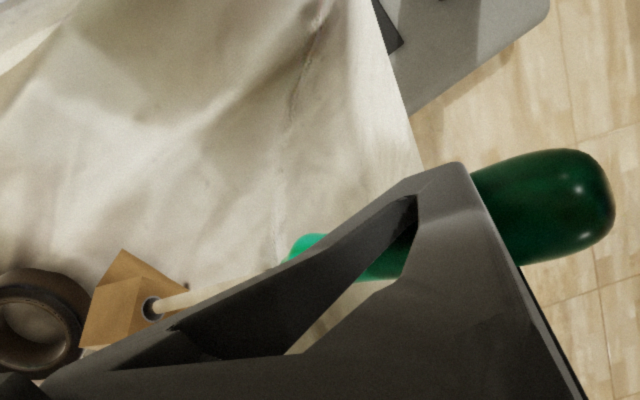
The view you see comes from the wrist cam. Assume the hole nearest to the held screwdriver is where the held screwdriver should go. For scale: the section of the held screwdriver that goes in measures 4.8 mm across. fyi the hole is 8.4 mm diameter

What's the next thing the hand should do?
Swing the held screwdriver's tail end 2.8° down in the image, pivoting on its leading end. Move the held screwdriver 3.4 mm farther from the camera. Then guide it straight in.

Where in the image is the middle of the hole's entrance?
(153, 309)

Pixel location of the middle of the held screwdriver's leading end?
(147, 309)

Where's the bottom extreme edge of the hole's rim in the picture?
(154, 320)

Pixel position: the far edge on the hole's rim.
(163, 307)

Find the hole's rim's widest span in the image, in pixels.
23

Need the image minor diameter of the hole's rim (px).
20

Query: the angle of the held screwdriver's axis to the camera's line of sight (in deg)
31.5

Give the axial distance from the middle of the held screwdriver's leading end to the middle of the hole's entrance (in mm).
1.8

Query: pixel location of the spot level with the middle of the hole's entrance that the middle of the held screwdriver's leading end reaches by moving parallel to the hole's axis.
(145, 310)

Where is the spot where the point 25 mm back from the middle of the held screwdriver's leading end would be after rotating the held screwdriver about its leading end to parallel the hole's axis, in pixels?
(189, 302)

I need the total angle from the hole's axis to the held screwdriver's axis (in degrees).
2.8
